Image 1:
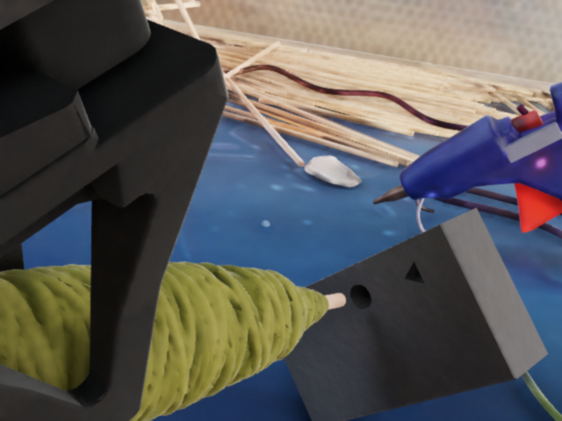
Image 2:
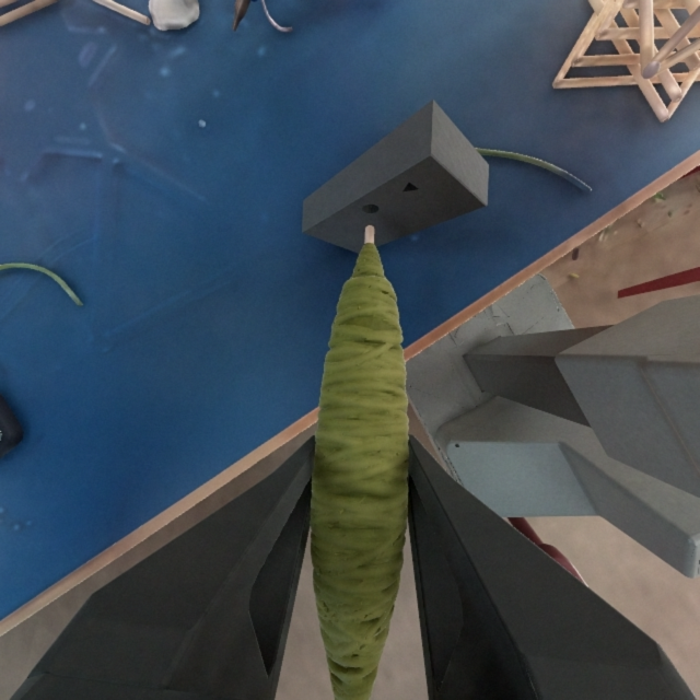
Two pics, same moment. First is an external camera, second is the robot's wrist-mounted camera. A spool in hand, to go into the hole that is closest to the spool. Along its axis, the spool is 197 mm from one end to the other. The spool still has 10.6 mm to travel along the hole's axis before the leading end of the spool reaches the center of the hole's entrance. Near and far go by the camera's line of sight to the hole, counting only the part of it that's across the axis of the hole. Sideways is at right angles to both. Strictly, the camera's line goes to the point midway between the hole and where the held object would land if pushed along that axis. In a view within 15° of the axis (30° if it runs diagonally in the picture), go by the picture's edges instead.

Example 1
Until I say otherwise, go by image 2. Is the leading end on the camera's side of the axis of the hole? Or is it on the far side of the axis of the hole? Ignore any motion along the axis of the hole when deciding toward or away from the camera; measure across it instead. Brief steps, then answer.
Image 2: leading end at (369, 227), hole at (370, 208)
Image 1: leading end at (341, 299), hole at (360, 296)
Let g be the gap along the axis, d the offset away from image 2's camera, and s the offset to the right in image 2
s ≈ 0.1 mm
In image 2 it looks 8.0 mm out along the axis: 0.88 g + 0.47 d = 8.0
In image 1 it looks -1.9 mm across the axis (down is positive): 0.66 d + 0.76 s = -1.9
Solving: g = 10.7 mm, d = -3.0 mm
=> Camera's side
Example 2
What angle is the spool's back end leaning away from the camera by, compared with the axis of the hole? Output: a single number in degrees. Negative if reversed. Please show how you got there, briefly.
If it were straight, the spool would be seen about 65° from end-on
It's seen about 52° from end-on
Its back end leans 65 - 52 = 13° towards the camera, so its leading end points away from the camera
=> -13
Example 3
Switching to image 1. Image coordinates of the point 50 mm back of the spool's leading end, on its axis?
(227, 322)
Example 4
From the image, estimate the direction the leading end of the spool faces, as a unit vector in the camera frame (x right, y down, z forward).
[0.64, -0.03, 0.77]
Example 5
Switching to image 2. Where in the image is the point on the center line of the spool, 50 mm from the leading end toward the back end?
(366, 327)
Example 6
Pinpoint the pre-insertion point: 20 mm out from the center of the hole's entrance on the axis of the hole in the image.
(368, 249)
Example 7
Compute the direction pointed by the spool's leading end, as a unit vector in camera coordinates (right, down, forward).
[0.05, -0.97, 0.23]
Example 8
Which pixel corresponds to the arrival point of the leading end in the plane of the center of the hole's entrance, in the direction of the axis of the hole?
(370, 205)
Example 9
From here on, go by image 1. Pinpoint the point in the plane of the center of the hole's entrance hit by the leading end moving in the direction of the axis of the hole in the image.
(362, 289)
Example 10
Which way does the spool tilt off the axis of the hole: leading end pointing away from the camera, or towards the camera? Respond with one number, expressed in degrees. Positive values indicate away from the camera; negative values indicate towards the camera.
10
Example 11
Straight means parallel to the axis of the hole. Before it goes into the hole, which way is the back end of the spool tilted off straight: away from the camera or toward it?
The back end is tilted 10° toward the camera.
